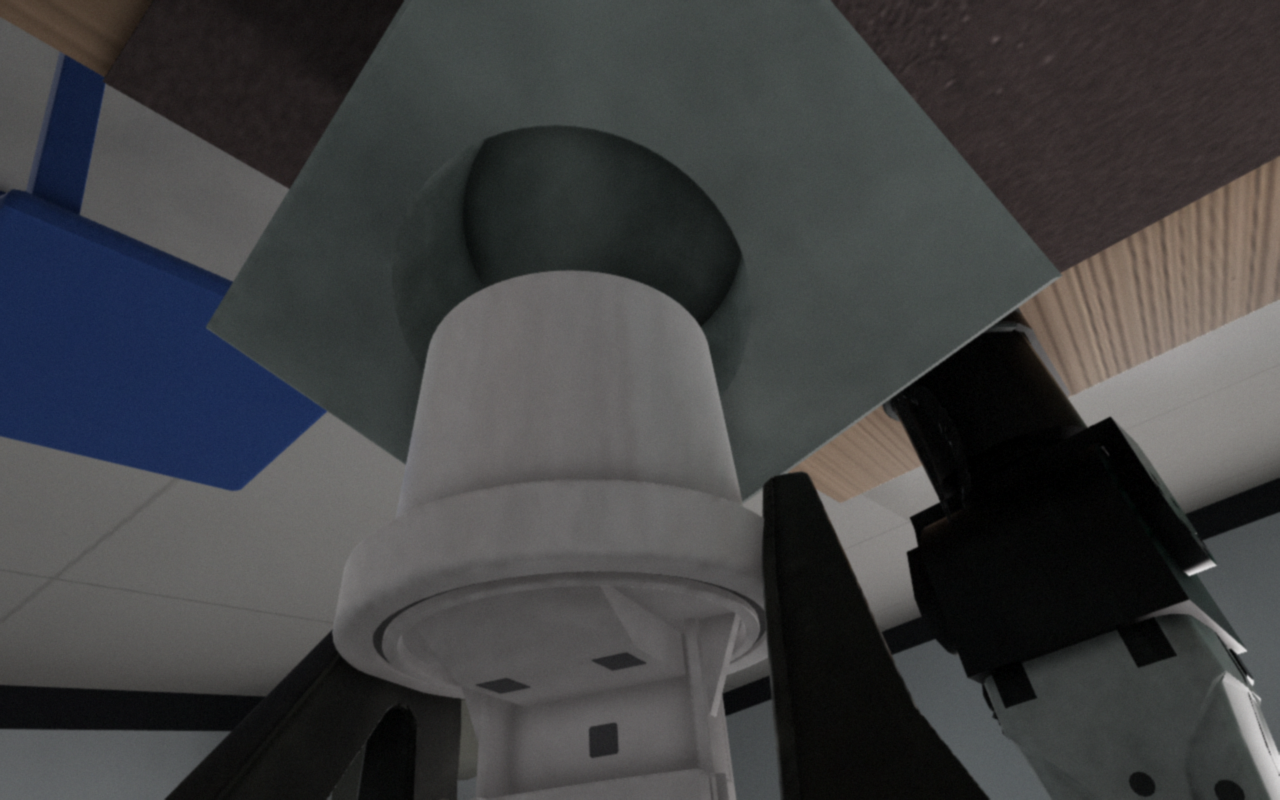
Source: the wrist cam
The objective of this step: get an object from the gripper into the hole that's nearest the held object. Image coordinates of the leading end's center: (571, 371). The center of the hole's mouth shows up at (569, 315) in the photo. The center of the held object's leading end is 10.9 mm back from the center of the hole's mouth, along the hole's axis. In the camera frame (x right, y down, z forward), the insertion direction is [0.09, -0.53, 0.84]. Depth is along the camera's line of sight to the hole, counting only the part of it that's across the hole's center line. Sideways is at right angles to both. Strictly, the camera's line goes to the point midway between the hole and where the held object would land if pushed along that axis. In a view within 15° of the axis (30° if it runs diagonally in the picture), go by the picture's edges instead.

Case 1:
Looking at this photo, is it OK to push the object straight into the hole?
No. Swing the object's tail end 16 degrees left and 17 degrees closer to the camera, pivoting on its leading end. Shift the object 3.2 mm left and 2.5 mm closer to the camera. Then push it straight in.
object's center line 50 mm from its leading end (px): (577, 764)
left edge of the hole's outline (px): (394, 247)
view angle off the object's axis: 51 degrees
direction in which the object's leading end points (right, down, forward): [-0.07, -0.81, 0.59]
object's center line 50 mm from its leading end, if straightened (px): (464, 678)
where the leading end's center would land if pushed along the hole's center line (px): (583, 336)
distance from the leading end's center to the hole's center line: 4.1 mm
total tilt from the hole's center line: 23 degrees
